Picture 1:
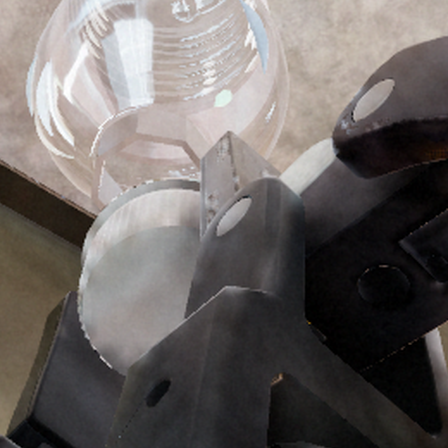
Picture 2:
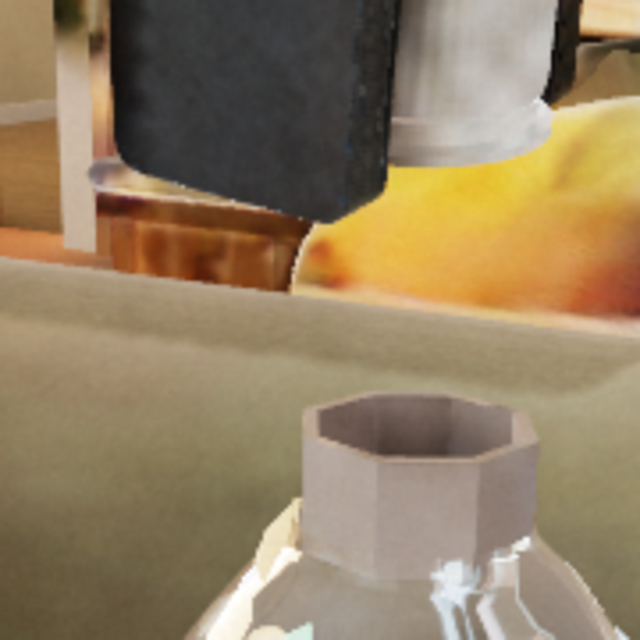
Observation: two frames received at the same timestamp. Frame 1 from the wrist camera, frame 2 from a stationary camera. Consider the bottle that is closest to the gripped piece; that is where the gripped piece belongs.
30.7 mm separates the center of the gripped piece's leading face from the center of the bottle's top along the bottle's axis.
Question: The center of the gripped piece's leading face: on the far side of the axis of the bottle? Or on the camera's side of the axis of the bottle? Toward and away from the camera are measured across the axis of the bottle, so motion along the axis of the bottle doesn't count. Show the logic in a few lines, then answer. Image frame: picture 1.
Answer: Picture 1: leading end at [176, 267], bottle at [151, 187]
Picture 2: leading end at [381, 110], bottle at [419, 424]
Let g be the gap along the axis, d the offset away from picture 1's camera, and s the offset to the right in picture 1
s ≈ 5.3 mm
In picture 1 it looks 12.3 mm out along the axis: 0.51 g + 0.86 d - 0.03 s = 12.3
In picture 2 it looks 27.8 mm out along the axis: 0.95 g + 0.3 d - 0.06 s = 27.8
Solving: g = 30.8 mm, d = -3.8 mm
=> camera's side

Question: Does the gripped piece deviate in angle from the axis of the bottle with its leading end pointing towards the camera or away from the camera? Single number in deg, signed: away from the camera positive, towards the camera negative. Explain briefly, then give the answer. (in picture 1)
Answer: Leading end at [176, 267]
10 mm back along its center line: [175, 294]
If it were straight, that would be at [175, 306]
The difference has a component of 10.6 px towards the camera
At about 5.2 px/mm, that's 10.6 / 5.2 = 2.0 mm
Its back end leans asin(2.0 / 10) = 12° that way, so its leading end points away from the camera
=> 12

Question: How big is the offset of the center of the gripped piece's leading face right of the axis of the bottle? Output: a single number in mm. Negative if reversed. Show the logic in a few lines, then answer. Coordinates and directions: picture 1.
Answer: Leading end at [176, 267], bottle at [151, 187]
Gap along the axis ≈ 30.7 mm
Pushed straight on, it lands at [179, 172]
Its miss has a component of 27.4 px right
Scale that way ≈ 5.16 px/mm
Offset = 27.4 / 5.16 = 5.3 mm
=> 5.3
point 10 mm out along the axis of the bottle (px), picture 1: [148, 215]
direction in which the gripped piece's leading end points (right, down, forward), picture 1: [0.05, -0.37, 0.93]
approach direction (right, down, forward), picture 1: [0.06, -0.55, 0.83]
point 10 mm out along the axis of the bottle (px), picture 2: [423, 326]
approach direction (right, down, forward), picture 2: [-0.06, 0.94, 0.33]
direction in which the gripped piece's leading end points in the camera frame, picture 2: [-0.12, 0.86, 0.50]
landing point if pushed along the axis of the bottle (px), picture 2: [372, 437]
